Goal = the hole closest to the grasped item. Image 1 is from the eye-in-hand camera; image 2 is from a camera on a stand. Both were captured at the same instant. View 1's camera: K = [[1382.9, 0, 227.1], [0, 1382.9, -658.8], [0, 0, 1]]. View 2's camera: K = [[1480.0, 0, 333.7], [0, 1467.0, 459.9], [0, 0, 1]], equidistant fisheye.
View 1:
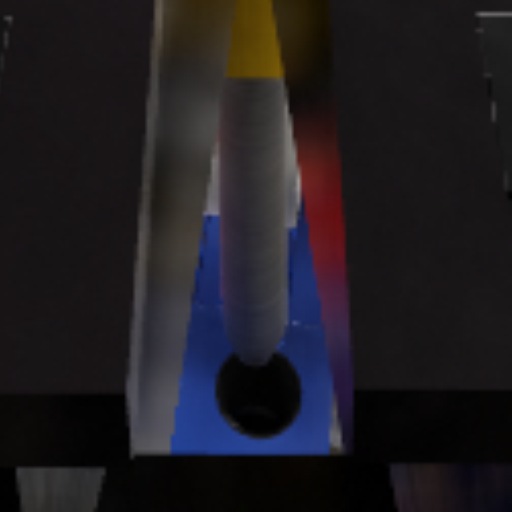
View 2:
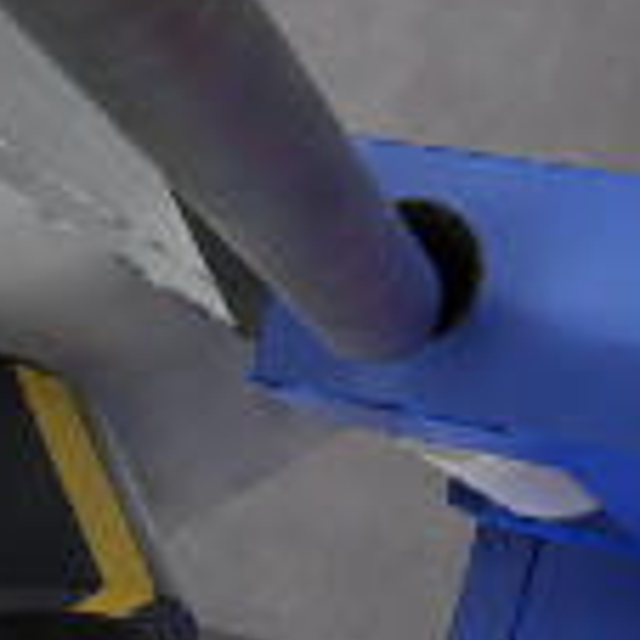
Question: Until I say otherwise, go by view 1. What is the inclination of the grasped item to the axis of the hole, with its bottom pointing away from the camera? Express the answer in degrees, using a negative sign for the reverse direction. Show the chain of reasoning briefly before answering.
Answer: Bottom at [254, 347]
50 mm back along its center line: [250, 21]
If it were straight, that would be at [280, 5]
The difference has a component of 18.2 px nearer to the camera
At about 8.58 px/mm, that's 18.2 / 8.58 = 2.1 mm
Its back end leans asin(2.1 / 50) = 2° that way, so its bottom points further from the camera
=> 2
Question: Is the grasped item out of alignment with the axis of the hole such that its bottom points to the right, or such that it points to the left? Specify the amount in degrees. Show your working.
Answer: Bottom at [254, 347]
50 mm back along its center line: [250, 21]
If it were straight, that would be at [280, 5]
The difference has a component of 28.6 px to the left
At about 10.5 px/mm, that's 28.6 / 10.5 = 2.7 mm
Its back end leans asin(2.7 / 50) = 3° that way, so its bottom points to the right
=> 3° right
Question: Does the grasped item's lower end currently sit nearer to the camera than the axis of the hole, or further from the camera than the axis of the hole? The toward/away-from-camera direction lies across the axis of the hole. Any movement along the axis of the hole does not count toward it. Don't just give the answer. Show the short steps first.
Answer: View 1: bottom at [254, 347], hole at [258, 391]
View 2: bottom at [398, 329], hole at [405, 273]
Let g be the gap along the axis, d the offset away from view 1's camera, and s the offset to the right in view 1
s ≈ -0.7 mm
In view 1 it looks 3.8 mm out along the axis: 0.52 g + 0.86 d = 3.8
In view 2 it looks -2.0 mm out along the axis: 0.42 g - 0.54 d + 0.73 s = -2.0
Solving: g = 1.2 mm, d = 3.7 mm
=> further
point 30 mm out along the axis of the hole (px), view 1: [273, 196]
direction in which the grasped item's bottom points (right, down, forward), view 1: [0.02, 0.91, 0.41]
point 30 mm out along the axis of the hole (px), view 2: [180, 44]
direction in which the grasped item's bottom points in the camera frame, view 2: [0.28, 0.22, 0.94]
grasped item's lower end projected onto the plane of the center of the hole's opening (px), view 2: [404, 335]
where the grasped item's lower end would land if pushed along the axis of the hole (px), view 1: [254, 355]
